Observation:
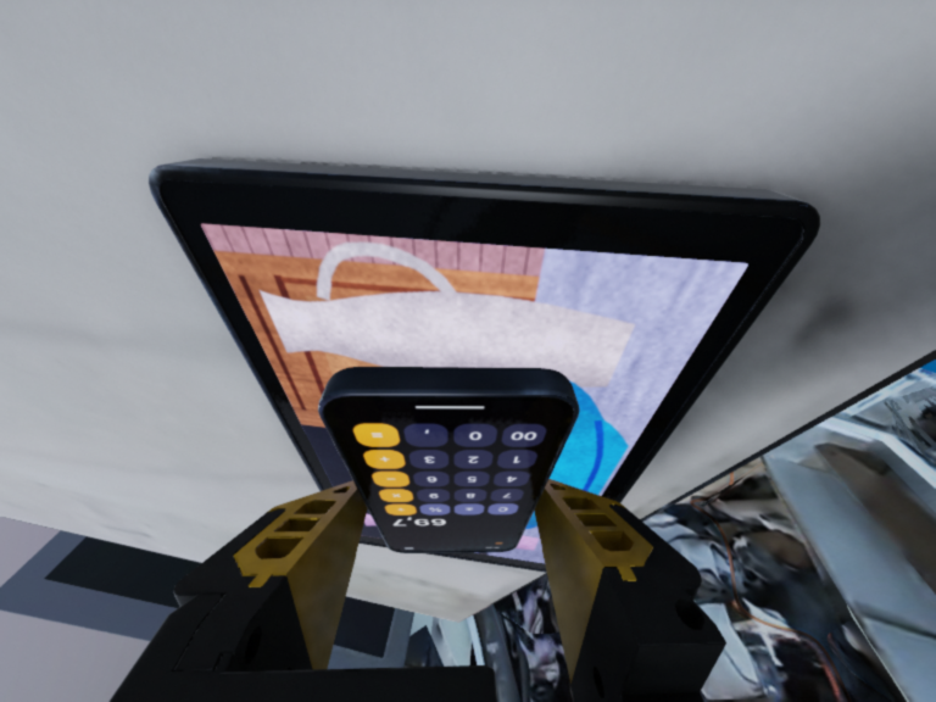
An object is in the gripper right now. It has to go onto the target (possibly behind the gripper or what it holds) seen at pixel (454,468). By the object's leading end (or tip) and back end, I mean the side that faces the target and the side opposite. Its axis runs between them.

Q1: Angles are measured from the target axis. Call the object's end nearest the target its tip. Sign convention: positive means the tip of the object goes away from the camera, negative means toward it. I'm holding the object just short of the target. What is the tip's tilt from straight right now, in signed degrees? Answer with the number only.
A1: -3
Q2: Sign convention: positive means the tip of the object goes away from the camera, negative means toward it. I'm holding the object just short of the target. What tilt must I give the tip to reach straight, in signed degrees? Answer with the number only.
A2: 3
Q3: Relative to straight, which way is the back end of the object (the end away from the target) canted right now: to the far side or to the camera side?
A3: Far side
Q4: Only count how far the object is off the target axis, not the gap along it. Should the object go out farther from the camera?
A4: Yes
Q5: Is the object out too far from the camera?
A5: No
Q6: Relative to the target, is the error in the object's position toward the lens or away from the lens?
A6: Toward the lens
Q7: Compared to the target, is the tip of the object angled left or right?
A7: Left.
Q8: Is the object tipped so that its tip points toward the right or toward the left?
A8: Its tip points toward the left.
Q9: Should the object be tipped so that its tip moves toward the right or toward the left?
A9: Its tip should move toward the right.
